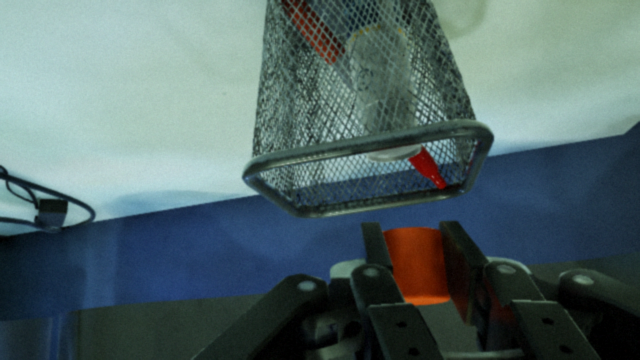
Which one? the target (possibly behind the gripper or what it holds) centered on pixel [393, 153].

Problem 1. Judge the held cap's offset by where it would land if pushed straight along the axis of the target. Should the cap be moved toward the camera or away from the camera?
away from the camera
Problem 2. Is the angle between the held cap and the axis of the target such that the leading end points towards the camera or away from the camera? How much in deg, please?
Away, 5°
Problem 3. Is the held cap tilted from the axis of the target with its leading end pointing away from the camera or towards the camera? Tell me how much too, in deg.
Away, 5°
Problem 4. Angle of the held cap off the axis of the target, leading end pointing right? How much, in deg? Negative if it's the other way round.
3
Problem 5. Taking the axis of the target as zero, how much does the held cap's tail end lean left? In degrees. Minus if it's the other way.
3
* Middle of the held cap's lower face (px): (406, 235)
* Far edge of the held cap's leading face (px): (407, 243)
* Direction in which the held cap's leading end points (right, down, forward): [-0.02, -0.93, 0.37]
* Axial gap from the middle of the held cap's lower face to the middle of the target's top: 36 mm
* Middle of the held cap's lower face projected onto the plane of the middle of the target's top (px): (393, 150)
